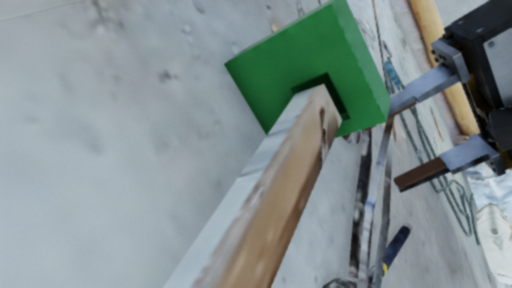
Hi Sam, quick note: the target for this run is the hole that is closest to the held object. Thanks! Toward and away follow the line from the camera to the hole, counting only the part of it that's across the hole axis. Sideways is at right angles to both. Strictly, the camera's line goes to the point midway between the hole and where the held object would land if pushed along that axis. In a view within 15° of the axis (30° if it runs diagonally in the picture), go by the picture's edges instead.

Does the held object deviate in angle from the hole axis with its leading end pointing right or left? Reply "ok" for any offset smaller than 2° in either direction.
ok

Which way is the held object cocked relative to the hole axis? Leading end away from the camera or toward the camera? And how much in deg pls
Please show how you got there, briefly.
If it were straight, the held object would be seen about 29° from end-on
It's seen about 33° from end-on
Its rear end leans 33 - 29 = 4° away from the camera, so its leading end points toward the camera
Answer: Toward, 4°

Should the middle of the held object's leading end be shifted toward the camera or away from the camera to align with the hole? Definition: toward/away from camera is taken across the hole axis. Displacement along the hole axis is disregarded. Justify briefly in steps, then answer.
Leading end at [318, 106], hole at [319, 103]
Gap along the axis ≈ 1.1 mm
Pushed straight in, it lands at [319, 105]
Its miss has a component of 2.6 px away from the camera
Scale that way ≈ 1.46 px/mm
Offset = 2.6 / 1.46 = 1.8 mm
Answer: Toward
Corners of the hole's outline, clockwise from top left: [289, 88], [327, 71], [350, 118], [313, 131]
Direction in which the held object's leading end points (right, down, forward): [0.43, -0.56, 0.71]
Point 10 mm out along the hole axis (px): [315, 110]
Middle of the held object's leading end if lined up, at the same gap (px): [319, 103]
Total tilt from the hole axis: 5°
